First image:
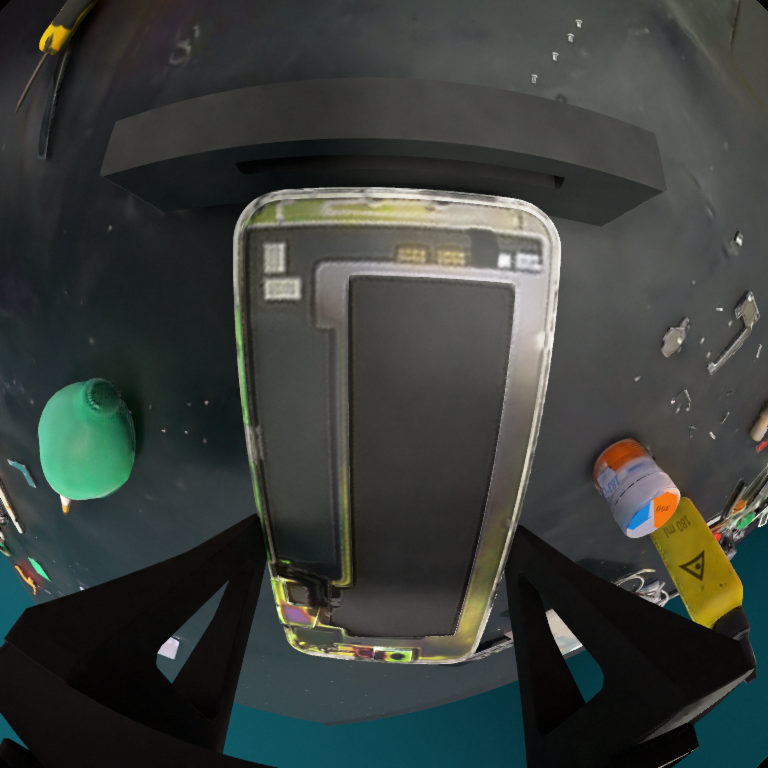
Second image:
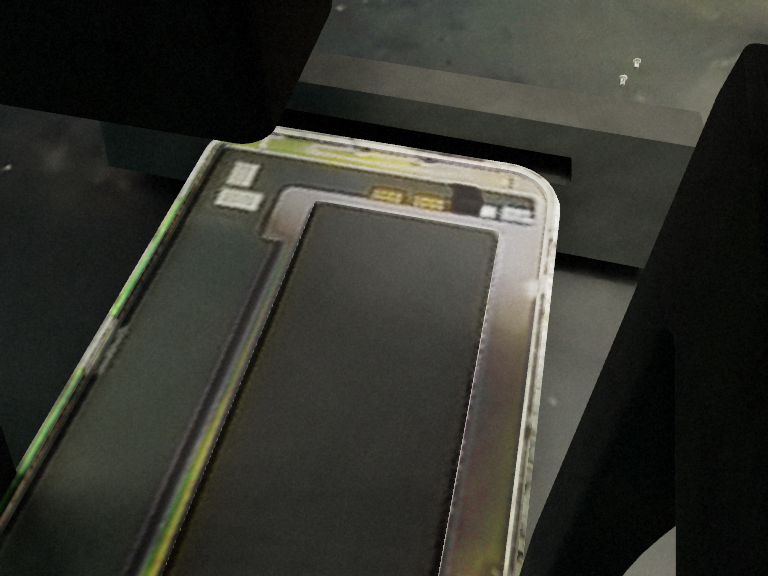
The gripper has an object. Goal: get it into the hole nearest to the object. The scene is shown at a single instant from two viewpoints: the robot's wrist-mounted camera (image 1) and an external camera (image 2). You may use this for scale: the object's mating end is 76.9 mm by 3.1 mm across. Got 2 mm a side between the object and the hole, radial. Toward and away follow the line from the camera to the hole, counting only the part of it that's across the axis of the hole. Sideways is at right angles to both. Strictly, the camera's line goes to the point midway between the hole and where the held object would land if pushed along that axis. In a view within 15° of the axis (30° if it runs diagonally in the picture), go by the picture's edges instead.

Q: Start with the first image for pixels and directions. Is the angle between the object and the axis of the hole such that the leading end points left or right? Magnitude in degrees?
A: 0 degrees
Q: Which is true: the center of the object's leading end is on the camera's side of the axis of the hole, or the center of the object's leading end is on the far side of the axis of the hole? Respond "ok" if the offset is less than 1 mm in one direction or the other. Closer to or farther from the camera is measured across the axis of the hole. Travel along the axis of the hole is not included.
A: camera's side
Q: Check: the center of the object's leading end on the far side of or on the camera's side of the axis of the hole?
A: camera's side
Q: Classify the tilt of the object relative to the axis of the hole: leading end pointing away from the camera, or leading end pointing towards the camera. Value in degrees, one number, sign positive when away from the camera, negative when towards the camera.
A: -13
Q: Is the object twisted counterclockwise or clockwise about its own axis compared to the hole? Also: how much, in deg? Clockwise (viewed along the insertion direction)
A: counterclockwise, 1 degree
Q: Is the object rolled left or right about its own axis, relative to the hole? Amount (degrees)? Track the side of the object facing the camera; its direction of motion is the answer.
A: left, 1 degree
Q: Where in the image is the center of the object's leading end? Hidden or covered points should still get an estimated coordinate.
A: (401, 186)
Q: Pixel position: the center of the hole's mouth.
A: (401, 163)
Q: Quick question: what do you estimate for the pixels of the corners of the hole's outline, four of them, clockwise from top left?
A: (233, 162), (569, 178), (558, 189), (244, 174)
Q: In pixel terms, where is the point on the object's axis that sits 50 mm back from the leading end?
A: (390, 402)
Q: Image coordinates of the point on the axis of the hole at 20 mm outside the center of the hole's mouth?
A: (398, 240)
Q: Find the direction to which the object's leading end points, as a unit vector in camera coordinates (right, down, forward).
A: [0.04, -0.95, -0.30]
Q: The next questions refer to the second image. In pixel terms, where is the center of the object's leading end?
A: (391, 145)
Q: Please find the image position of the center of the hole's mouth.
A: (397, 141)
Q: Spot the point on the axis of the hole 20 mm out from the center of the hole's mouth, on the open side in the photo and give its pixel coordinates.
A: (376, 184)
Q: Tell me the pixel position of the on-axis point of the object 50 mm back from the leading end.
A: (323, 325)
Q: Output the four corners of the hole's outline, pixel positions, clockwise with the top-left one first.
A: (233, 99), (576, 158), (569, 186), (235, 126)
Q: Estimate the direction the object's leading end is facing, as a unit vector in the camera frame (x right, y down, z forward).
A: [0.24, -0.76, 0.60]
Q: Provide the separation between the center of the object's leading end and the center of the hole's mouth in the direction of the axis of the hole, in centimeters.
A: 0.8 cm
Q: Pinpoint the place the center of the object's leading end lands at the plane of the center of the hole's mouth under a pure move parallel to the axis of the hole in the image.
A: (398, 130)
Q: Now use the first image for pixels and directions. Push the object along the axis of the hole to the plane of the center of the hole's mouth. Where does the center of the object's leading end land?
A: (402, 157)
